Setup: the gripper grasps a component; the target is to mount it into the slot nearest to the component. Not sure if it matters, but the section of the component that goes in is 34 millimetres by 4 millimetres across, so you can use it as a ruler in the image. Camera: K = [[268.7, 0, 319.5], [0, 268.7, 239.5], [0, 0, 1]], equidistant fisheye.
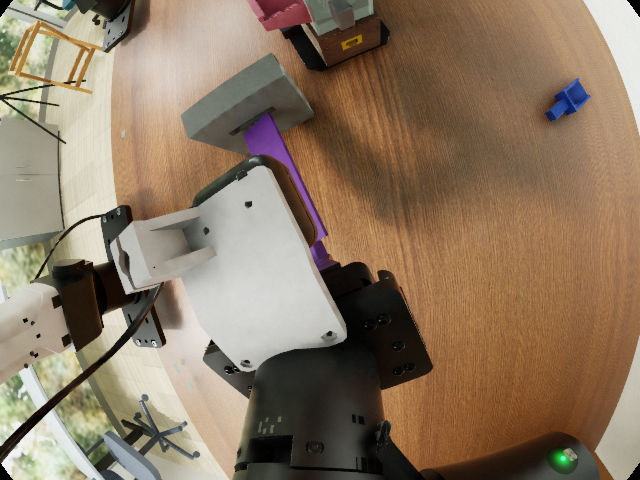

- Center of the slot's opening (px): (251,121)
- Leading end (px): (255,123)
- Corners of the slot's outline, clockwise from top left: (232,131), (268,108), (272,111), (236,133)
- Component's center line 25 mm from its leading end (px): (265,145)
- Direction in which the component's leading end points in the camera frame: [-0.42, -0.90, 0.08]
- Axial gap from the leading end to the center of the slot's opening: 3 mm
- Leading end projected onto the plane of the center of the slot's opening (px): (254,120)
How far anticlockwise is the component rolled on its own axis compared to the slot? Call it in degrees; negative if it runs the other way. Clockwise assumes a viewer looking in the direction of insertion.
20
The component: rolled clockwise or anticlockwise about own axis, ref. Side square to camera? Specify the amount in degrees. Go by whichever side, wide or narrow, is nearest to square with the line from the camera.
36° anticlockwise
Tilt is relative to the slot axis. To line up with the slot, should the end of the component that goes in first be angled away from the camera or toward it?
toward
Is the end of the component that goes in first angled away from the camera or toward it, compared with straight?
away
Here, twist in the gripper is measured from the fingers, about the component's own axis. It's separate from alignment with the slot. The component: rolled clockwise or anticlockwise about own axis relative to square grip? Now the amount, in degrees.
20° anticlockwise
